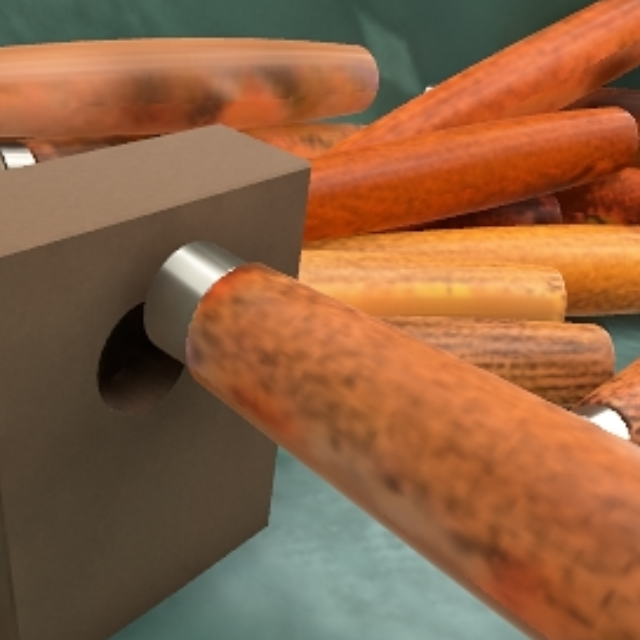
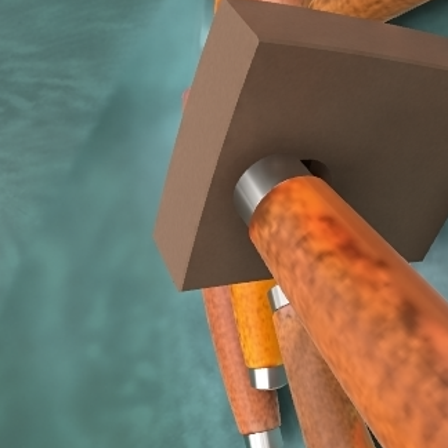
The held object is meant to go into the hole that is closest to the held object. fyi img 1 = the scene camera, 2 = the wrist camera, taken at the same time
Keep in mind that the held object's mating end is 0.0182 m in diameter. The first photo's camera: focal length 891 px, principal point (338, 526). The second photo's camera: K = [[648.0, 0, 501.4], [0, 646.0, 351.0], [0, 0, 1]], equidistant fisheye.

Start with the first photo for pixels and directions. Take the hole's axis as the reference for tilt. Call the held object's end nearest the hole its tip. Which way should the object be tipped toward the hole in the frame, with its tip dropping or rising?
dropping
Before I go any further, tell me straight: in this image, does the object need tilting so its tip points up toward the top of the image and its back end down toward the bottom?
No
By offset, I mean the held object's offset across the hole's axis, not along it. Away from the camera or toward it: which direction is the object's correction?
Away from the camera.
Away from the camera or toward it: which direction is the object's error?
Toward the camera.
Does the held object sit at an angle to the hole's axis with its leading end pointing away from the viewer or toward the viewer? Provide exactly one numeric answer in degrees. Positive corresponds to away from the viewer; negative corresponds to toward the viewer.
-2
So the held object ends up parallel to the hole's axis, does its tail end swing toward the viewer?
Yes
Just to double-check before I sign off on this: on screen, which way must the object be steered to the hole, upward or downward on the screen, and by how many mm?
Downward, 11.3 mm
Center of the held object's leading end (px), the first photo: (179, 291)
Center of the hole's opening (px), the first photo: (146, 357)
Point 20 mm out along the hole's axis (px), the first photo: (241, 413)
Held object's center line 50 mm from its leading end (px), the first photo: (447, 458)
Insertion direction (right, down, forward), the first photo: [-0.78, -0.48, 0.39]
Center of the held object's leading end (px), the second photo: (265, 181)
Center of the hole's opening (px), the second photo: (294, 193)
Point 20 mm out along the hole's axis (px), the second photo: (334, 249)
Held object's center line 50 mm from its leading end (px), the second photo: (396, 346)
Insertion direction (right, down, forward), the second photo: [-0.60, -0.73, 0.33]
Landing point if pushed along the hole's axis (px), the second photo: (262, 177)
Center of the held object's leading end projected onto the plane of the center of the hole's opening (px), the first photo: (170, 287)
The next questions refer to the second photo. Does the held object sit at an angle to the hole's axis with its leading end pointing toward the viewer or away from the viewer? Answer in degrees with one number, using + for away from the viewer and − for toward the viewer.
-3
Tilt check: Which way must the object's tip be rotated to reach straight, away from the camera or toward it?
The tip must be rotated 3° away from the camera.
